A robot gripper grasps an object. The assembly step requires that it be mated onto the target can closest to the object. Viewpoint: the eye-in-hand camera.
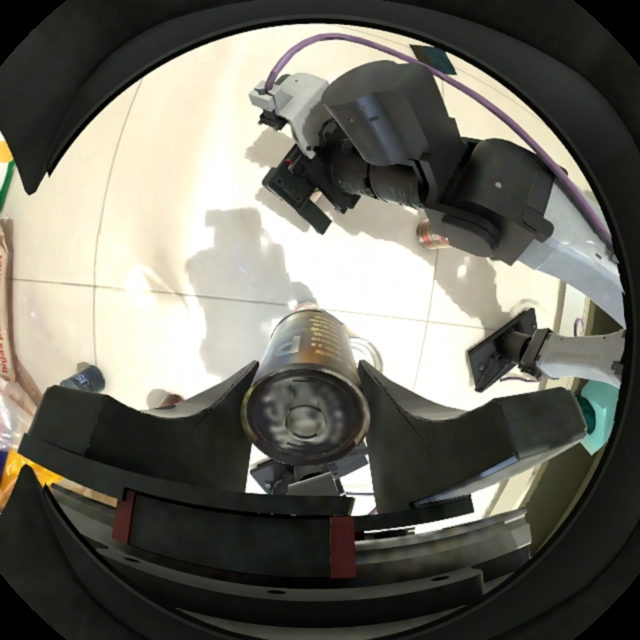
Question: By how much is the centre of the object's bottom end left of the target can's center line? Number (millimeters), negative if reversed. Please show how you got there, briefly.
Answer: Leading end at (310,348), target can at (349,372)
Gap along the axis ≈ 8.3 mm
Pushed straight on, it lands at (308,344)
Its miss has a component of 41.0 px left
Scale that way ≈ 1.39 px/mm
Offset = 41.0 / 1.39 = 29.5 mm
=> 29.5

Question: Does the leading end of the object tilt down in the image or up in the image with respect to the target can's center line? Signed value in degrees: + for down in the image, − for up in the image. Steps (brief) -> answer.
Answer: Leading end at (310,348)
50 mm back along its center line: (307,388)
If it were straight, that would be at (324,374)
The difference has a component of 13.3 px down in the image
At about 1.87 px/mm, that's 13.3 / 1.87 = 7.1 mm
Its rear end leans asin(7.1 / 50) = 8° that way, so its leading end points up in the image
=> -8

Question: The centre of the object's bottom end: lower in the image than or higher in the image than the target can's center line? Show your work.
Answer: Leading end at (310,348), target can at (349,372)
Gap along the axis ≈ 8.3 mm
Pushed straight on, it lands at (308,344)
Its miss has a component of 29.8 px up in the image
Scale that way ≈ 1.35 px/mm
Offset = 29.8 / 1.35 = 22.1 mm
=> Higher

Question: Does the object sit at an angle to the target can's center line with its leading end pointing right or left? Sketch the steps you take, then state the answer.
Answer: Leading end at (310,348)
50 mm back along its center line: (307,388)
If it were straight, that would be at (324,374)
The difference has a component of 16.4 px left
At about 2.01 px/mm, that's 16.4 / 2.01 = 8.2 mm
Its rear end leans asin(8.2 / 50) = 9° that way, so its leading end points right
=> Right
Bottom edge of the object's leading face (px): (310,383)
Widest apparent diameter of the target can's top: 74 px
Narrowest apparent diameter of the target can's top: 66 px
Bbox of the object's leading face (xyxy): [270, 309, 350, 382]
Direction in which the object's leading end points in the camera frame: [-0.01, -0.31, 0.95]
